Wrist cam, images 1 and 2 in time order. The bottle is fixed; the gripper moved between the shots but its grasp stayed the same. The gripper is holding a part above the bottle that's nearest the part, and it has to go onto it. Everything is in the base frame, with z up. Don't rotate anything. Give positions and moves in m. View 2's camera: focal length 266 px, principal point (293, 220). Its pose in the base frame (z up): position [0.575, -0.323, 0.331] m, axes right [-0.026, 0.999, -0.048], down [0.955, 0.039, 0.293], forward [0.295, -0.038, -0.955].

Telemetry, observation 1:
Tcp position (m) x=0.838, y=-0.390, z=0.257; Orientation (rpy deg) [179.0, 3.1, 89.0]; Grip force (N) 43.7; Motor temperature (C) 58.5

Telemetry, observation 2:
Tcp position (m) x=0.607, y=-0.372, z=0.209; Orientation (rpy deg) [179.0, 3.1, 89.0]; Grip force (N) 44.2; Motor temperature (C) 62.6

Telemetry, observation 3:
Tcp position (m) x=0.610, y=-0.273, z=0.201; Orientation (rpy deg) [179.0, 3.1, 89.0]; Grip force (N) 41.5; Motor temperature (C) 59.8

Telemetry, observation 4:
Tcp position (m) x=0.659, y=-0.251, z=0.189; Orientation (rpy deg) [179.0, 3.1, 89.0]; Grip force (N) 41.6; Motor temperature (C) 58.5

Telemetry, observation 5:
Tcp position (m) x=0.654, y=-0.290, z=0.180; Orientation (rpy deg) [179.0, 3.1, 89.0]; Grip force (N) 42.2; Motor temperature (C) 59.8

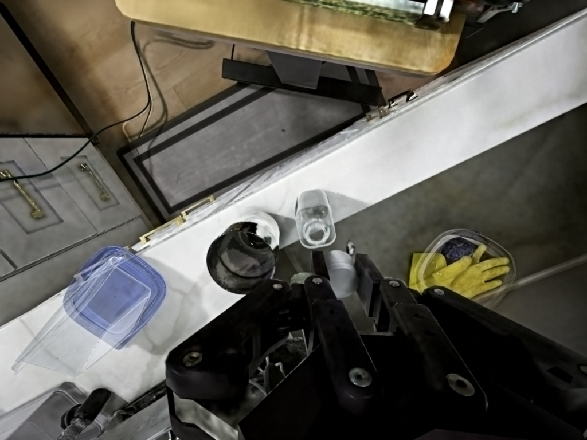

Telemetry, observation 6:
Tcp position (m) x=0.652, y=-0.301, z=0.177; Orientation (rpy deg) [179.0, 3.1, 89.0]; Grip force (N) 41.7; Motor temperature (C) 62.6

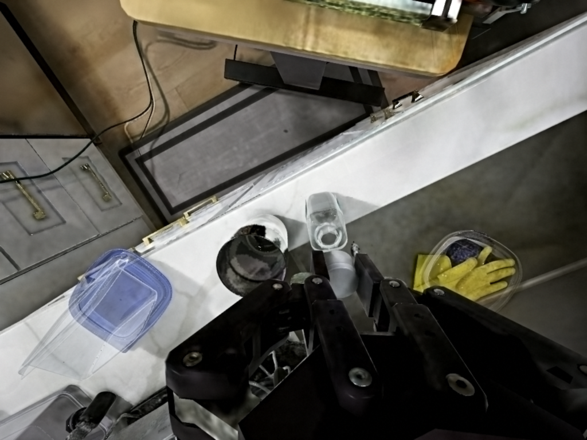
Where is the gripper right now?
x=0.652, y=-0.301, z=0.177
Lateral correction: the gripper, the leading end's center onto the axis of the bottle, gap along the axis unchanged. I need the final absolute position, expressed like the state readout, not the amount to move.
x=0.655, y=-0.301, z=0.177
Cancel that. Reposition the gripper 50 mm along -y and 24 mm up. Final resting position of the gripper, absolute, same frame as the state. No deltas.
x=0.652, y=-0.351, z=0.201
